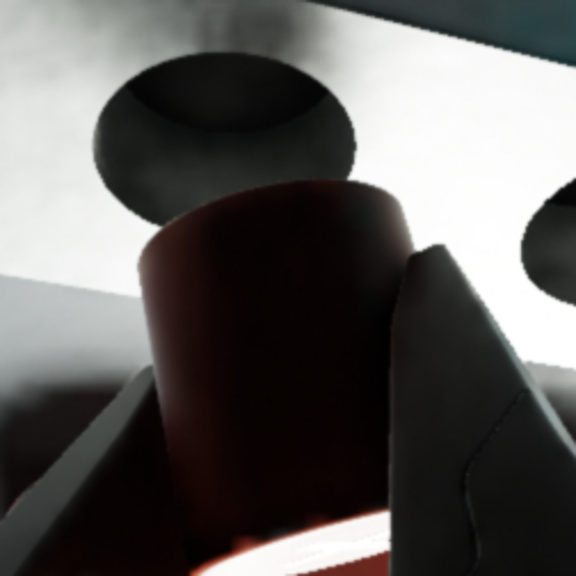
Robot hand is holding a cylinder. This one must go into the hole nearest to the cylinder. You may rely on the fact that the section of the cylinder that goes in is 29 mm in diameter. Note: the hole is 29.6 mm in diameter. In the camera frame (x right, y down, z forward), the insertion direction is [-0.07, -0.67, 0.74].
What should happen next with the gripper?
Tilt the cylinder's tail end 11.8° left and 18.5° closer to the camera, pivoting on its leading end. Move the cylinder 5 mm left and 2 mm closer to the camera. Then slide it straight in.
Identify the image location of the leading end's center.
[271, 237]
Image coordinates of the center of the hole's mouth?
[225, 153]
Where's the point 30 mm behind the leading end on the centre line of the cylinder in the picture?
[335, 523]
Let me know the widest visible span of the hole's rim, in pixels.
264 px
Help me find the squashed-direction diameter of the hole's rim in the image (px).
187 px
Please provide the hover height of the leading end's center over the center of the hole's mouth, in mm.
11 mm
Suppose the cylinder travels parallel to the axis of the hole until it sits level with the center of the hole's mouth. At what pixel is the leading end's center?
[271, 164]
